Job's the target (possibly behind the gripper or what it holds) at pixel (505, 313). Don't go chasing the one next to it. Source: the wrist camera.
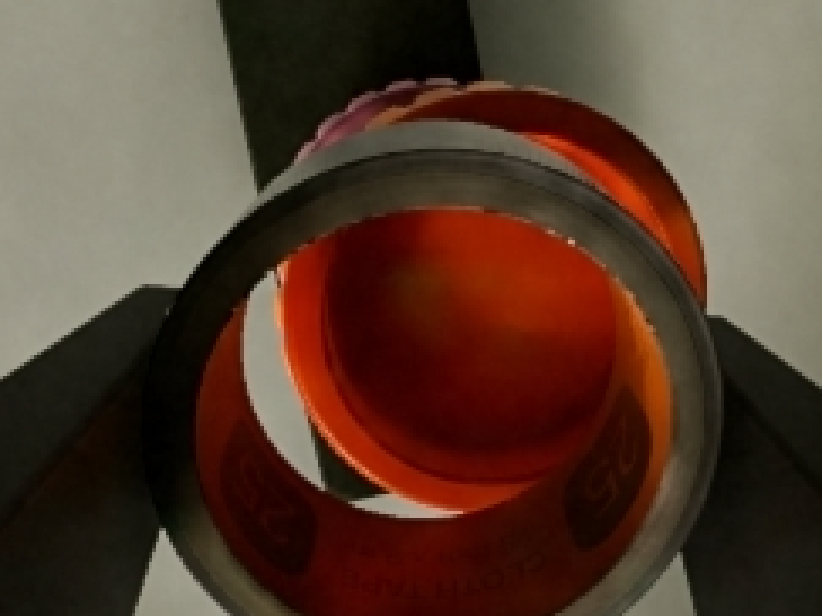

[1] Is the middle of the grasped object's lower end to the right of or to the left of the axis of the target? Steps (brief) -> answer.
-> Leading end at (430, 349), target at (505, 313)
Gap along the axis ≈ 11.7 mm
Pushed straight on, it lands at (413, 322)
Its miss has a component of 92.0 px to the left
Scale that way ≈ 8.85 px/mm
Offset = 92.0 / 8.85 = 10.4 mm
Answer: Left
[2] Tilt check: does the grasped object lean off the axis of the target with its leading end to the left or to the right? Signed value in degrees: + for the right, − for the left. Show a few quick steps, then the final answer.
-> Leading end at (430, 349)
20 mm back along its center line: (437, 420)
If it were straight, that would be at (467, 412)
The difference has a component of 29.7 px to the left
At about 12.0 px/mm, that's 29.7 / 12.0 = 2.5 mm
Its tail end leans asin(2.5 / 20) = 7° that way, so its leading end points to the right
Answer: 7
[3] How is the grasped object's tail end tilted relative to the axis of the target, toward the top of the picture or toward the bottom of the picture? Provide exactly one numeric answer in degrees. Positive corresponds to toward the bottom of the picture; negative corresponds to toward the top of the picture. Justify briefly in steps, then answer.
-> Leading end at (430, 349)
20 mm back along its center line: (437, 420)
If it were straight, that would be at (467, 412)
The difference has a component of 7.7 px toward the bottom of the picture
At about 11.45 px/mm, that's 7.7 / 11.45 = 0.7 mm
Its tail end leans asin(0.7 / 20) = 2° that way, so its leading end points toward the top of the picture
Answer: 2
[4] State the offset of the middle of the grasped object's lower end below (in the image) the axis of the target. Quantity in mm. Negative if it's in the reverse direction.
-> 0.7
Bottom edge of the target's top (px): (499, 518)
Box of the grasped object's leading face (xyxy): [199, 120, 657, 552]
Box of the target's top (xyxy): [282, 89, 707, 515]
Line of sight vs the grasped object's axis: 17 deg
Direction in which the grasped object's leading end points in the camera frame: [0.02, -0.14, 0.99]
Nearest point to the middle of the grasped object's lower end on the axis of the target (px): (531, 339)
